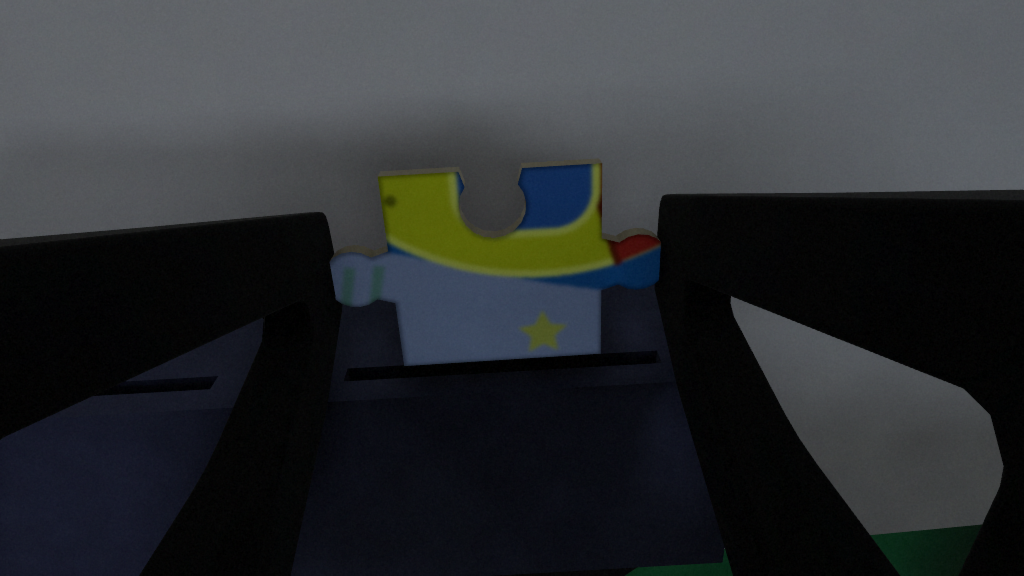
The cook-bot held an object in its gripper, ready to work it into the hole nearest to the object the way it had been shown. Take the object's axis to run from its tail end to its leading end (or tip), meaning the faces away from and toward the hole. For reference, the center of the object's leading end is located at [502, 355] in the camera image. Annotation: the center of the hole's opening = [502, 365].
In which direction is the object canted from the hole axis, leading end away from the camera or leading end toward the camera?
toward
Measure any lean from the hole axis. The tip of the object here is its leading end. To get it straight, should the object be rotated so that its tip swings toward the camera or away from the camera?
Away from the camera
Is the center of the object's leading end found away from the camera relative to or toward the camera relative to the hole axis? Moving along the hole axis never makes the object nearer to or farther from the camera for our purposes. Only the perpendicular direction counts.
toward
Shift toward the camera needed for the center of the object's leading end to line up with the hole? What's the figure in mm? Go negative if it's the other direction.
-1.8
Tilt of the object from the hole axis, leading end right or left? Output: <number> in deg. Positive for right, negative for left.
-0.3
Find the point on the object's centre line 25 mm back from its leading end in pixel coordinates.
[491, 192]
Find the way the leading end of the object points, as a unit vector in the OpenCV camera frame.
[0.05, 0.91, 0.42]
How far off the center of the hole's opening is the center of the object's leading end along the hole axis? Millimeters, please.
3.2 mm
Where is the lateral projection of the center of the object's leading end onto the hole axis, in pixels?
[501, 348]
